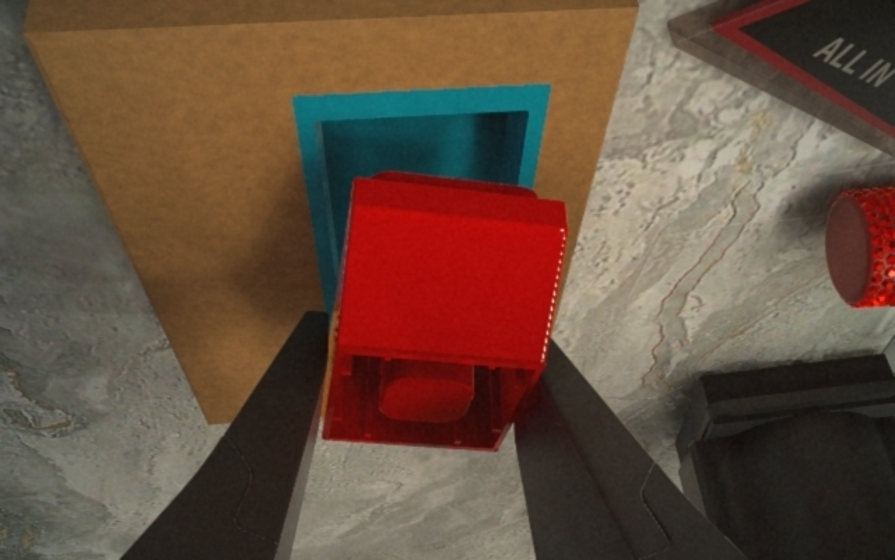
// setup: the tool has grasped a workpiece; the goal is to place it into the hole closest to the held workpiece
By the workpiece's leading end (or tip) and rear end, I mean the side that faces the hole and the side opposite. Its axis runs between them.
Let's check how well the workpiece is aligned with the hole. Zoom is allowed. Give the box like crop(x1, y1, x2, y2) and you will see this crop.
crop(90, 0, 580, 490)
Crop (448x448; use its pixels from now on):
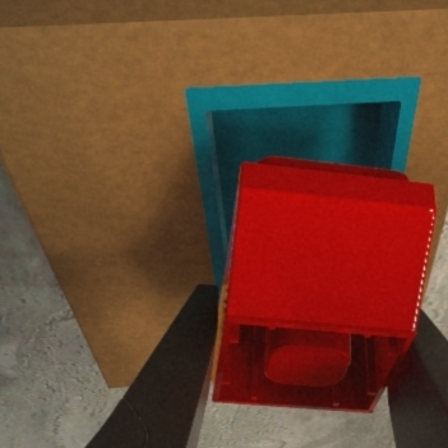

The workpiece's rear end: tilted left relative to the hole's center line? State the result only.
Yes

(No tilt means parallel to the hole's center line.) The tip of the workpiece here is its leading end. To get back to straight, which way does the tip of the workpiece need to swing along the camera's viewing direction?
Toward the camera

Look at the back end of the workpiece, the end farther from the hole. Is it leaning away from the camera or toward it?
Toward it

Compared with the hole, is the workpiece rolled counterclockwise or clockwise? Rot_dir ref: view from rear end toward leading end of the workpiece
Clockwise

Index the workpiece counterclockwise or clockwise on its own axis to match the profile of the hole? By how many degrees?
Counterclockwise, 9 deg

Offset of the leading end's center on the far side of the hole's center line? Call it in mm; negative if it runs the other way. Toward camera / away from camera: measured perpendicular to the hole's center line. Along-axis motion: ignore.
0.3

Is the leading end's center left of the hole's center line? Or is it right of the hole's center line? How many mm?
Right, 0.1 mm
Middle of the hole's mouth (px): (302, 218)
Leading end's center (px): (307, 260)
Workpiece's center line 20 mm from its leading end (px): (307, 351)
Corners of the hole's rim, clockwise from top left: (205, 110), (401, 100), (371, 294), (231, 304)
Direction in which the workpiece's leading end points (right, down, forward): [-0.01, -0.82, 0.57]
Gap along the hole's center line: 9.7 mm
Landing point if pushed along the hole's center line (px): (303, 219)
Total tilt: 6 deg
